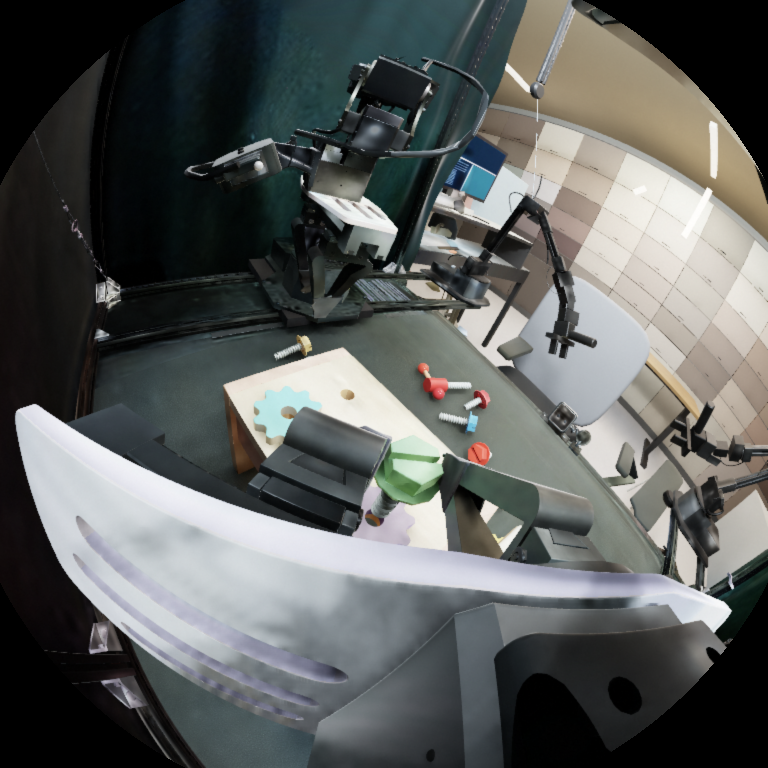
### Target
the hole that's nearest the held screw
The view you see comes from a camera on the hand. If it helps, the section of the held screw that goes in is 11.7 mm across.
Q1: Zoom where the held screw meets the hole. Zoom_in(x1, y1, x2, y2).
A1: zoom_in(330, 450, 430, 550)
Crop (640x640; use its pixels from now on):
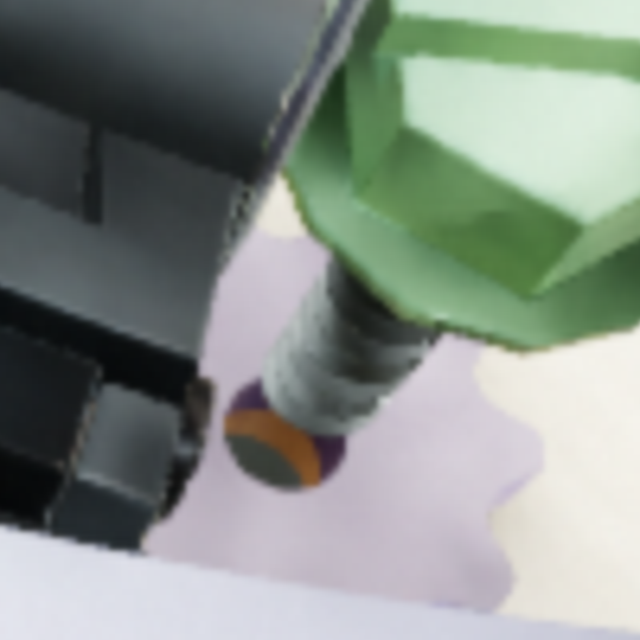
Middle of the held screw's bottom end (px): (313, 385)
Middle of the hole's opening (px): (285, 432)
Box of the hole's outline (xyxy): [224, 375, 346, 490]
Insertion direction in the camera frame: [-0.30, 0.71, 0.63]
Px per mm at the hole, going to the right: 10.3
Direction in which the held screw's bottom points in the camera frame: [-0.30, 0.72, 0.62]
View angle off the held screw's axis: 29.6 degrees
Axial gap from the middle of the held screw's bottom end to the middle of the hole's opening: 6 mm
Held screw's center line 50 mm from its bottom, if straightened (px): (512, 118)
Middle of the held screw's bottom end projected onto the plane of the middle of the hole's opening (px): (295, 408)

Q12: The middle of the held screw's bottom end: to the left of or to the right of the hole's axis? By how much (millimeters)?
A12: Right, 1 mm

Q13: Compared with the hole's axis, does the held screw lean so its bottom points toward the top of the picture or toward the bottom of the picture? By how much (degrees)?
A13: Down, 0.8 degrees

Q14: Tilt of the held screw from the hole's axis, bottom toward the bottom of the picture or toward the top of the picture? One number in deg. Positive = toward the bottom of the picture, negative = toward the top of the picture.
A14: 0.8

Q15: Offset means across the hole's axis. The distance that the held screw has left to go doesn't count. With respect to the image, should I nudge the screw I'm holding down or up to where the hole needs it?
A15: down

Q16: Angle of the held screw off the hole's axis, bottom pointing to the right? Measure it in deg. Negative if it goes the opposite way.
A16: 0.2
